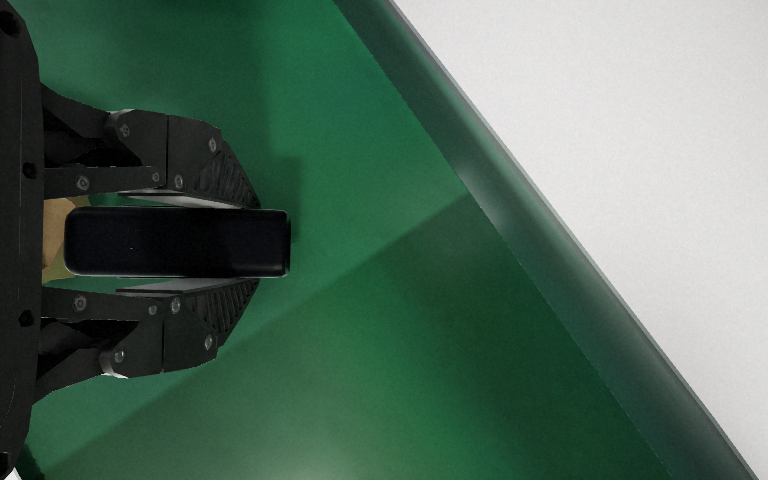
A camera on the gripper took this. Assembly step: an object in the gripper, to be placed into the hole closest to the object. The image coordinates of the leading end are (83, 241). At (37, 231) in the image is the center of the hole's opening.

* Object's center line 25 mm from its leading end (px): (138, 242)
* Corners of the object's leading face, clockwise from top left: (62, 207), (103, 215), (100, 270), (58, 272)
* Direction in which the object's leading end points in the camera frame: [-1.00, -0.02, -0.06]
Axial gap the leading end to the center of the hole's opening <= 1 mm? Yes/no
No
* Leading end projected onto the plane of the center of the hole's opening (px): (54, 231)
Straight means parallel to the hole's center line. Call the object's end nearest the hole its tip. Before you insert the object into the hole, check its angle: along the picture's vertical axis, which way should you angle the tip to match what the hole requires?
Up
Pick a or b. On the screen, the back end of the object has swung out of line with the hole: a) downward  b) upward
b
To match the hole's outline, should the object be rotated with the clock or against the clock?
with
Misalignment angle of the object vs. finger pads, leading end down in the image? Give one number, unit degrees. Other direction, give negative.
0
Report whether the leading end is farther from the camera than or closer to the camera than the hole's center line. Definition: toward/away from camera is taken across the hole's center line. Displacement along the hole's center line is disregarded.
Farther
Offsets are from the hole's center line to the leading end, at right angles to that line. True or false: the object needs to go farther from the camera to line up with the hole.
False
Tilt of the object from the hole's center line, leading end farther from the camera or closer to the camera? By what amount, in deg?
5° farther
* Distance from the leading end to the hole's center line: 0.97 cm
